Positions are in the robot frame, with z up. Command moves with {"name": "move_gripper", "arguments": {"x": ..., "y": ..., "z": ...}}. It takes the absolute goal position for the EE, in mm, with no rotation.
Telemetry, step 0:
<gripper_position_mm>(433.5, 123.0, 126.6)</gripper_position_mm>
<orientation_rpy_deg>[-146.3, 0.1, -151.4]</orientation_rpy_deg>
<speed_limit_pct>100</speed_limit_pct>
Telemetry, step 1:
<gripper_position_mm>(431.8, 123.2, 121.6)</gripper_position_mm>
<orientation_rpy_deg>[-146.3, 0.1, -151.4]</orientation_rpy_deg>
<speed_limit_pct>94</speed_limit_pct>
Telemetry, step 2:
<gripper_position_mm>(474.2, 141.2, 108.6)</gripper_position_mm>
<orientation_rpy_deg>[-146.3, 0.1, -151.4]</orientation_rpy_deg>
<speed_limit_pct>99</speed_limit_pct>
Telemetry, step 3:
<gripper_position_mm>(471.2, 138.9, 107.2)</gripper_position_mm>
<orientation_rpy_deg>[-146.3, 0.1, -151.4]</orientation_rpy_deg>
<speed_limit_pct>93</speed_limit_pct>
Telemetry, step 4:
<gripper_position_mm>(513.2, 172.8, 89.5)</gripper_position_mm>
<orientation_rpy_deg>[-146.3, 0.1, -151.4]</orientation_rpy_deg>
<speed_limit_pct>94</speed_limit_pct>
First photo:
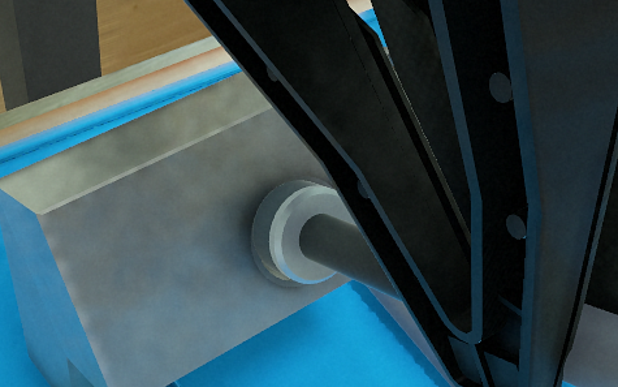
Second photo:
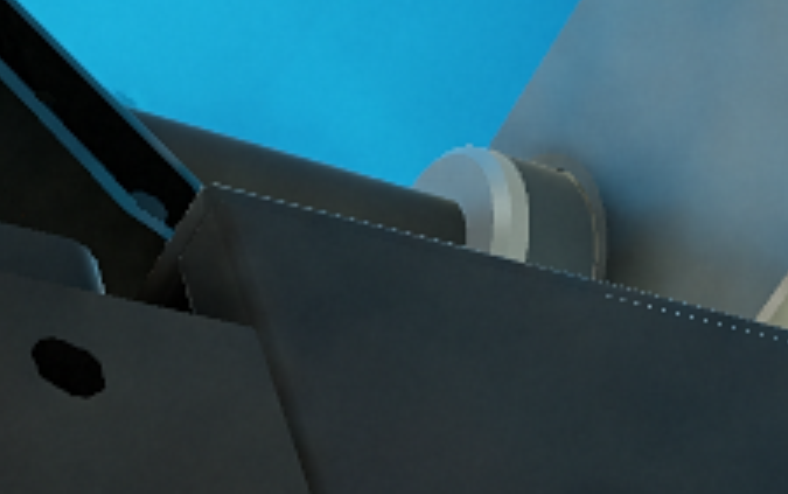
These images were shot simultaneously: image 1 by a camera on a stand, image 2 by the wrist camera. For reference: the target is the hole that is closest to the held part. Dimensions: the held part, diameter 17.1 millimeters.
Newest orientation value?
[-146.3, 0.1, -151.4]
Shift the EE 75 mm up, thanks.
{"name": "move_gripper", "arguments": {"x": 513.2, "y": 172.8, "z": 164.5}}
